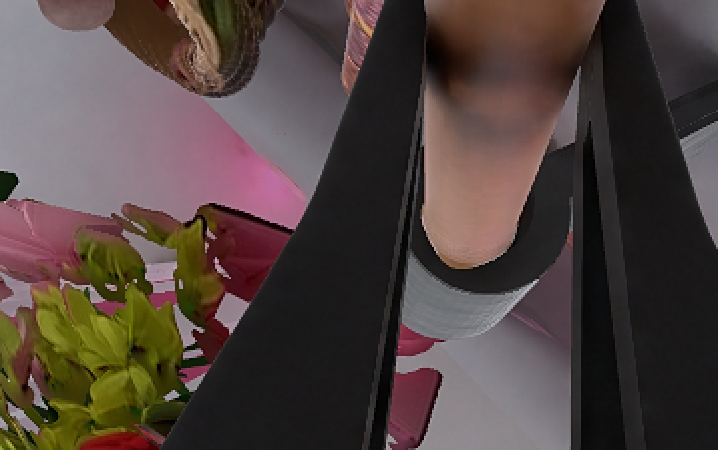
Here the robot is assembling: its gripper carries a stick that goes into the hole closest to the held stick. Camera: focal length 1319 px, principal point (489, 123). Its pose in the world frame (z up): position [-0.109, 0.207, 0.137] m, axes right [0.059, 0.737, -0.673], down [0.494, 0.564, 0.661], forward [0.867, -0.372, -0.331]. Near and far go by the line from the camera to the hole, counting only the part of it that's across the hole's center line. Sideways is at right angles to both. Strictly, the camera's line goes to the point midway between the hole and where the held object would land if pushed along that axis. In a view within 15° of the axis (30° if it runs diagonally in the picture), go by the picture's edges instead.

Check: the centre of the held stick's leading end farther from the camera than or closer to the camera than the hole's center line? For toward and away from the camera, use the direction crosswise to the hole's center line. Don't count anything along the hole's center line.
Closer
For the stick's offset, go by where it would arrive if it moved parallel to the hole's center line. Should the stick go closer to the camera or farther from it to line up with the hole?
Farther
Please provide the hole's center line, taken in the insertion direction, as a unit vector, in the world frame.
[0.96, -0.29, 0.00]
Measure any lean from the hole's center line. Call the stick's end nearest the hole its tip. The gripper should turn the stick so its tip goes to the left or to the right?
So the tip goes to the left.
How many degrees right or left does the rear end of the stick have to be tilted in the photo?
3° right.
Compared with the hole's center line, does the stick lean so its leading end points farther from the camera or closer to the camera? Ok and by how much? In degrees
7 deg farther
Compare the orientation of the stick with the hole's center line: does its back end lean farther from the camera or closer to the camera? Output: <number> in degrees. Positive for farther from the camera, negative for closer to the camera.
-7
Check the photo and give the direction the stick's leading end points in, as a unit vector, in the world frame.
[0.96, -0.26, -0.13]
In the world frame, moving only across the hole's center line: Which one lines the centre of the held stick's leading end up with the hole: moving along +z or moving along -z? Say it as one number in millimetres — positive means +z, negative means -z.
-5.4
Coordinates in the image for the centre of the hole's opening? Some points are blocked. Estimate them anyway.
(484, 207)
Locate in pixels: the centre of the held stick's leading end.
(469, 220)
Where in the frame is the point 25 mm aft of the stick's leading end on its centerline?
(474, 195)
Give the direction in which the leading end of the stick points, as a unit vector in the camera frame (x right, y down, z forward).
[-0.05, 0.24, 0.97]
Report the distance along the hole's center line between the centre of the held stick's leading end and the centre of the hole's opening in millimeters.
4.2 mm
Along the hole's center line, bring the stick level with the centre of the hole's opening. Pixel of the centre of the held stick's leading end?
(466, 225)
